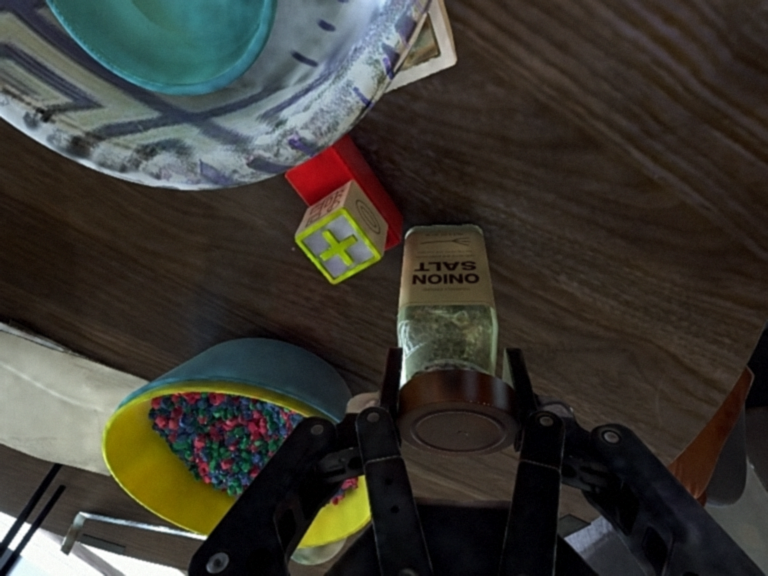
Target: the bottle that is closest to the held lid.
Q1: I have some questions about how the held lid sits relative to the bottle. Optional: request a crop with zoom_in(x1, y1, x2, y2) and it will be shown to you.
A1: zoom_in(390, 290, 590, 490)
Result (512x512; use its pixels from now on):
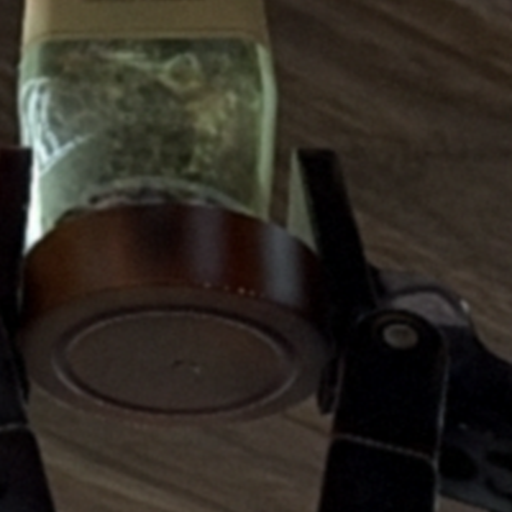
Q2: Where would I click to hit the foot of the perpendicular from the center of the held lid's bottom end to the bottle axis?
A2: (151, 320)
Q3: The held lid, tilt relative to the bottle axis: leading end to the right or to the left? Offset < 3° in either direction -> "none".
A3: none
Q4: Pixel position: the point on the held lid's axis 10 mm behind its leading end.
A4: (172, 350)
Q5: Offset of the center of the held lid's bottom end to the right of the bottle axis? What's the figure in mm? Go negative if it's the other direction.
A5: 3
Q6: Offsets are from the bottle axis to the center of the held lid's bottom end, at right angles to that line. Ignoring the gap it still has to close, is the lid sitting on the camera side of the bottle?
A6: Yes
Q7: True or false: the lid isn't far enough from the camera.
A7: True
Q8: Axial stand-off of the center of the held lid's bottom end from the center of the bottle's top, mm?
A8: 11 mm
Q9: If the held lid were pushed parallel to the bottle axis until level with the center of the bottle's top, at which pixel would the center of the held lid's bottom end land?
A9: (168, 228)
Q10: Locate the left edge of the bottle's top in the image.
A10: (27, 264)
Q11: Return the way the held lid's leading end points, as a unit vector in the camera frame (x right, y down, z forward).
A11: [0.08, -0.73, 0.68]
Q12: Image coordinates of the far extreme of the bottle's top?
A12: (153, 340)
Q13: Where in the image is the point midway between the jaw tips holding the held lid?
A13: (162, 182)
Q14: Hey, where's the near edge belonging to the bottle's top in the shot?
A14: (145, 175)
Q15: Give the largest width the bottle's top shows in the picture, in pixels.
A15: 244 px
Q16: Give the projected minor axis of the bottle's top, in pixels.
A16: 162 px
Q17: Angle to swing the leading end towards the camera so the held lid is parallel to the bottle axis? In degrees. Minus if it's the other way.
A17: -10
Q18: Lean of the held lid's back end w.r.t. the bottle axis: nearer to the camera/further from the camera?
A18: further
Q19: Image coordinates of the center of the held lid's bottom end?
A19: (170, 286)
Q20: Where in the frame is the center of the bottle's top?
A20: (149, 263)
